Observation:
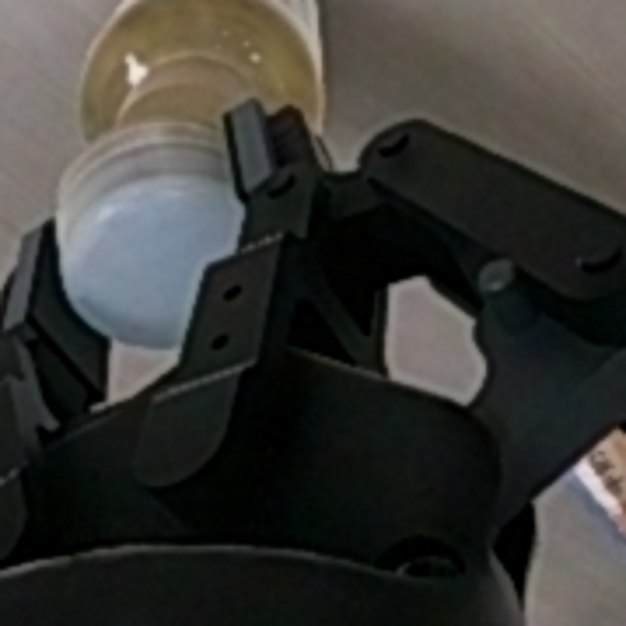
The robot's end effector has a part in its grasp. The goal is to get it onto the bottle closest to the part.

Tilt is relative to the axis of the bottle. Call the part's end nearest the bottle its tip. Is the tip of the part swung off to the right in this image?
No.
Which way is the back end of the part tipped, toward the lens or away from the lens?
Away from the lens
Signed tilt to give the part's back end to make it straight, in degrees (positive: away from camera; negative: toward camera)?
-12°
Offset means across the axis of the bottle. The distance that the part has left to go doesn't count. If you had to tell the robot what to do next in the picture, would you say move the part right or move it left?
I'd say move it right.
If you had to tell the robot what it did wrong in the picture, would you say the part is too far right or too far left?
I'd say it's too far left.
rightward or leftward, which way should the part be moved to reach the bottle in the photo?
rightward
